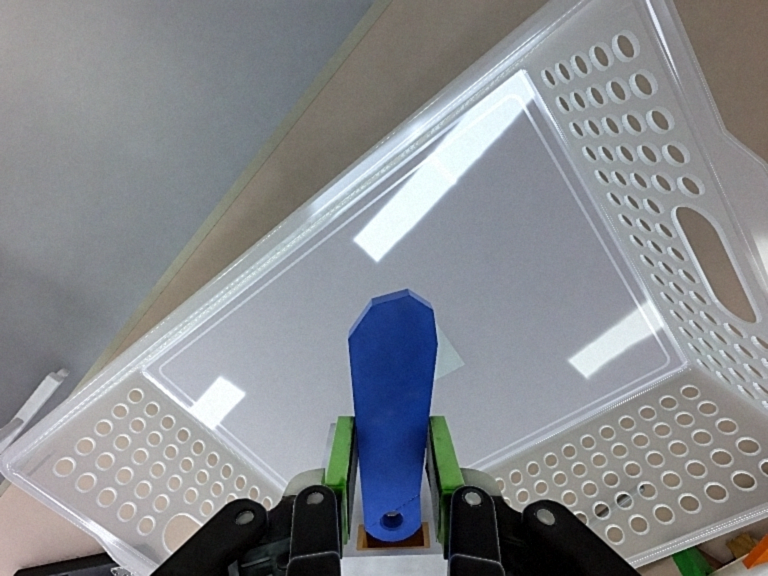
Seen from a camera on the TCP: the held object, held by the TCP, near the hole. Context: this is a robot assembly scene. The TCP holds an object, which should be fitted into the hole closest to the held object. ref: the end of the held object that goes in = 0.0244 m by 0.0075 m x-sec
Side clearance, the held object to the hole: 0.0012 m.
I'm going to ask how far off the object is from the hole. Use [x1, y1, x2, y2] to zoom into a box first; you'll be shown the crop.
[320, 316, 580, 576]
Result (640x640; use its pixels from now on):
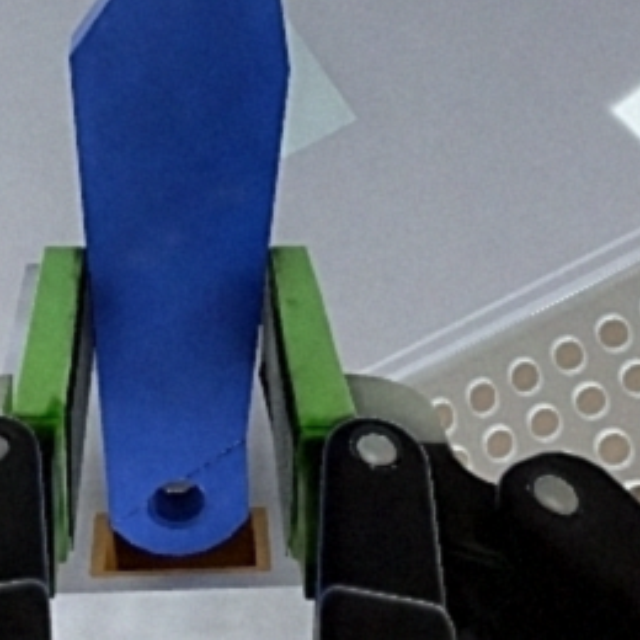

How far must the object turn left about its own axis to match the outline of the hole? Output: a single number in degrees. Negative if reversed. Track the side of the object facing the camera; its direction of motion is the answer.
4

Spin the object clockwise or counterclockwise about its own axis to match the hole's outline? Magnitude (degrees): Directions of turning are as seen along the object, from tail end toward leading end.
Clockwise, 4°

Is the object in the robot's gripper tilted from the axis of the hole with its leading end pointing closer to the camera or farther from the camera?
Closer

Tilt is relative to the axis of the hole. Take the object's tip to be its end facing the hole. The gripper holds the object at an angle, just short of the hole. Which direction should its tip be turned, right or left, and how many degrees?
Right, 5 degrees

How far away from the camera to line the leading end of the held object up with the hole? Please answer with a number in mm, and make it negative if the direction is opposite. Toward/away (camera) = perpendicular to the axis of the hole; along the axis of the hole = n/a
0.3

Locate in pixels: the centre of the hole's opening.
(180, 541)

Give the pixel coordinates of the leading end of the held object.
(178, 536)

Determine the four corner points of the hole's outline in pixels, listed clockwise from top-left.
(108, 517), (253, 512), (256, 566), (104, 571)

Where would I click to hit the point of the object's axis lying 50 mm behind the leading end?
(177, 309)

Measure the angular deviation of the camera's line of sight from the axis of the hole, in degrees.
35°

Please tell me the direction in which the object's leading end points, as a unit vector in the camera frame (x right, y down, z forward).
[0.01, 0.95, 0.32]

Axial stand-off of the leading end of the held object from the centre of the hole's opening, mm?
1.7 mm

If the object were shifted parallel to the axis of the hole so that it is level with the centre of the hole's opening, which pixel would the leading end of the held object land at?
(178, 543)
